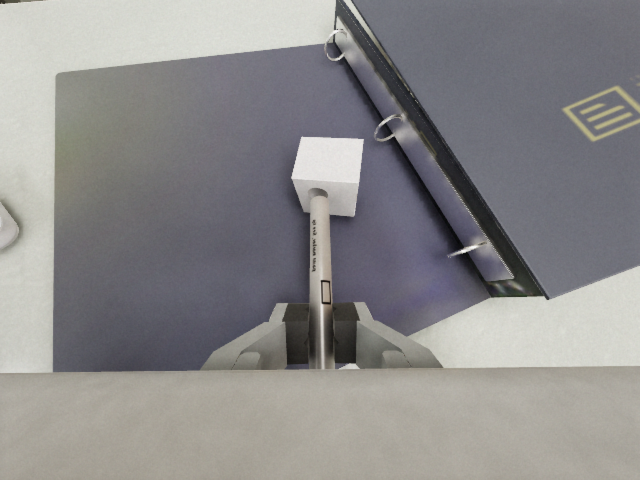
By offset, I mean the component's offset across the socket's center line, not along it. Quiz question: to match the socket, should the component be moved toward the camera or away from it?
Away from it

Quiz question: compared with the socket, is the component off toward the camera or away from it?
Toward it

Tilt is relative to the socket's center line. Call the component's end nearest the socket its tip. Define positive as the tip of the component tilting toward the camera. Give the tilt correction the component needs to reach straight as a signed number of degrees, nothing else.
7

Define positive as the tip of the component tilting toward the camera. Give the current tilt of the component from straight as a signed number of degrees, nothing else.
-7

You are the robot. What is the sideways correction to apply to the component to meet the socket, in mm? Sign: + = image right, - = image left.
-1.8 mm

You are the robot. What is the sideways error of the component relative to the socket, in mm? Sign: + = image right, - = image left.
+1.8 mm

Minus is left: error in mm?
1.8 mm

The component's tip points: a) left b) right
a

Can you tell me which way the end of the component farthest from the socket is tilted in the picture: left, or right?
Right
